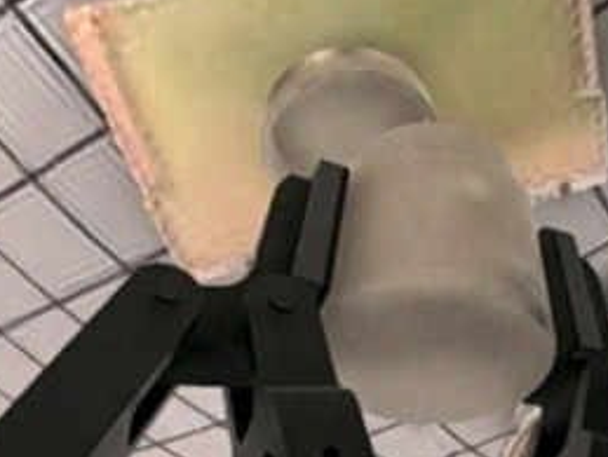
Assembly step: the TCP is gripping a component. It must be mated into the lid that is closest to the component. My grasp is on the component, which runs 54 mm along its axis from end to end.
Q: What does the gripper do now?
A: Tilt the component's rear end 9.9° right, pivoting on its leading end. Shift the component 17.5 mm left and 7.0 mm to the near side. Then guide it straight in.
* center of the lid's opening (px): (351, 147)
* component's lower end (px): (430, 190)
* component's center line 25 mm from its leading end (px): (431, 262)
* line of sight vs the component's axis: 40.0°
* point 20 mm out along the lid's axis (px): (357, 196)
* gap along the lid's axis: 14.8 mm
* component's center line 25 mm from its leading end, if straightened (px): (450, 260)
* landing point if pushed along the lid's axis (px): (421, 156)
